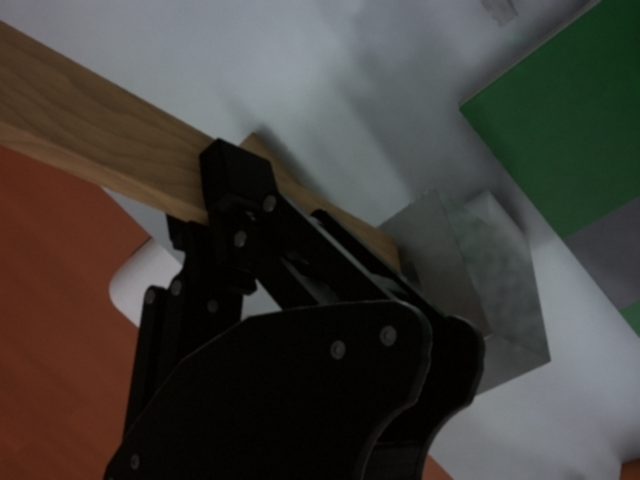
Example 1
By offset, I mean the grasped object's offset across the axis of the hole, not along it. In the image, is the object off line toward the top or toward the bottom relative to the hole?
Toward the top
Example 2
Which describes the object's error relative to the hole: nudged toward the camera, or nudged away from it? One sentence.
It's nudged away from the camera.
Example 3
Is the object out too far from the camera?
Yes
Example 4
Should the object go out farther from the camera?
No
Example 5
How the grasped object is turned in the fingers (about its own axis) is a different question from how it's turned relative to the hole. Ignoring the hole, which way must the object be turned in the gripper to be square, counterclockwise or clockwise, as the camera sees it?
It must be turned counterclockwise in the gripper.
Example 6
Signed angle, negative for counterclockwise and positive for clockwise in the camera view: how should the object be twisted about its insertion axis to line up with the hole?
-8°
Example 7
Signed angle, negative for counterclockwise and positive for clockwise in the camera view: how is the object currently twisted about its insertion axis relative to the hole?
8°
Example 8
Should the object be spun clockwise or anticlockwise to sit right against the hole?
anticlockwise
